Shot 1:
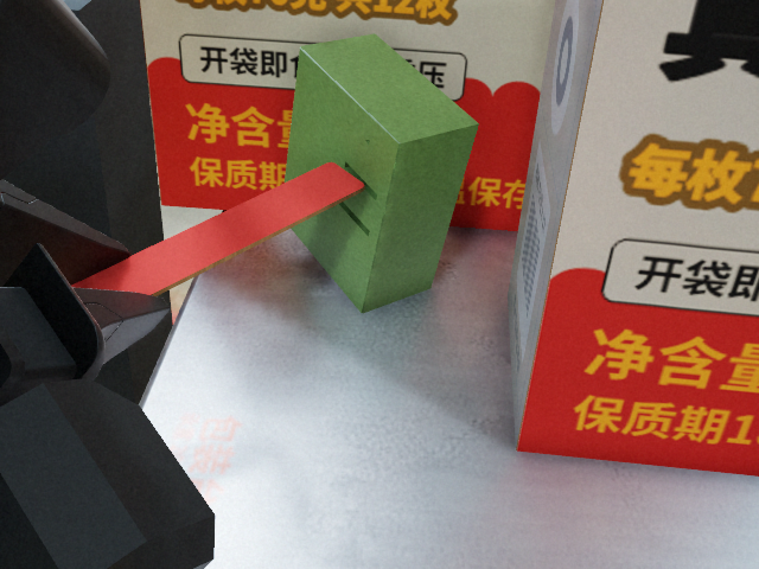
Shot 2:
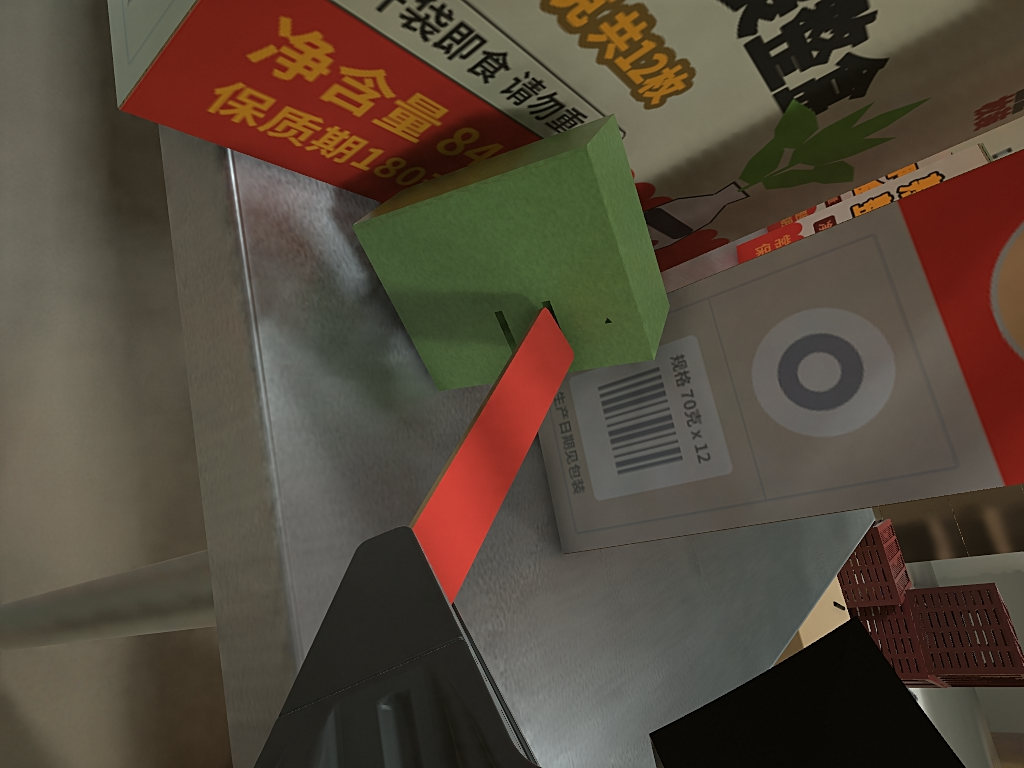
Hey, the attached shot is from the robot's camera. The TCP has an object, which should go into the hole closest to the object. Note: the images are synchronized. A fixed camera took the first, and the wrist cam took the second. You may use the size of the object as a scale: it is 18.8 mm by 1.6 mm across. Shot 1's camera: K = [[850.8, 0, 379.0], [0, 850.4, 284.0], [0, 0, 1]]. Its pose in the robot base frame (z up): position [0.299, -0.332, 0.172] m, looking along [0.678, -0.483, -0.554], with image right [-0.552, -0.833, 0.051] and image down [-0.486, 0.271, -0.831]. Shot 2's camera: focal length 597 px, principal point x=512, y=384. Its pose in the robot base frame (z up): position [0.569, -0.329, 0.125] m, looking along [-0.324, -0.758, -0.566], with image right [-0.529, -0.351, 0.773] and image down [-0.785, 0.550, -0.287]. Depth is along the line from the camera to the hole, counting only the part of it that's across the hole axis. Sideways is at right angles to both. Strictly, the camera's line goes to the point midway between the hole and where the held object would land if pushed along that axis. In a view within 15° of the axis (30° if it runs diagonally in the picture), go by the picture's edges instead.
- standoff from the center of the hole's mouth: 4.1 mm

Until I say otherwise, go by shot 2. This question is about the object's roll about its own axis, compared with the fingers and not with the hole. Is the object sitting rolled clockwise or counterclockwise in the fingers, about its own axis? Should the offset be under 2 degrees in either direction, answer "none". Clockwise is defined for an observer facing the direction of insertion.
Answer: counterclockwise
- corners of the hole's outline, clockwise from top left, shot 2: x=541, y=302, x=549, y=300, x=571, y=357, x=563, y=358

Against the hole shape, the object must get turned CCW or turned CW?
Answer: CW

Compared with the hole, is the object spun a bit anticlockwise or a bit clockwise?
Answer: anticlockwise
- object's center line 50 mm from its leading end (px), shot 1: x=224, y=236
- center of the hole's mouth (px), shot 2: x=556, y=330
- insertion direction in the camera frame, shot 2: [0.33, -0.57, 0.75]
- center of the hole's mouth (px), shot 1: x=360, y=180

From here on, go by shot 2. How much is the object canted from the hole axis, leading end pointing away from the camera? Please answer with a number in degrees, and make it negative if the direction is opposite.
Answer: -9.6

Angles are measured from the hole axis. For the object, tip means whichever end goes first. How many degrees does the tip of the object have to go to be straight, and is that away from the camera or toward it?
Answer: 9.6°, away from the camera
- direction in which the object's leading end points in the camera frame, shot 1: [0.76, -0.44, 0.48]

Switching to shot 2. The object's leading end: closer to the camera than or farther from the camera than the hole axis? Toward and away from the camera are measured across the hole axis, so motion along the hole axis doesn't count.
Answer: closer
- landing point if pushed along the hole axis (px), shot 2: x=562, y=323
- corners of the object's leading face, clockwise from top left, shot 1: x=331, y=161, x=366, y=185, x=366, y=189, x=331, y=164
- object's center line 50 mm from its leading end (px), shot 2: x=486, y=462
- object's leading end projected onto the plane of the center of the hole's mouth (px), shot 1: x=358, y=172
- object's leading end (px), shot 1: x=348, y=174
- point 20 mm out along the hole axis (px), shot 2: x=536, y=367
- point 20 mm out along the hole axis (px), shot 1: x=310, y=194
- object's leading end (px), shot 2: x=558, y=330

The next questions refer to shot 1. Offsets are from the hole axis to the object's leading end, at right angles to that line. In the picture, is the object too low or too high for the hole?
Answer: It's too high in the picture.

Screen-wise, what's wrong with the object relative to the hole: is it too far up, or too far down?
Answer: It's too far up on the screen.
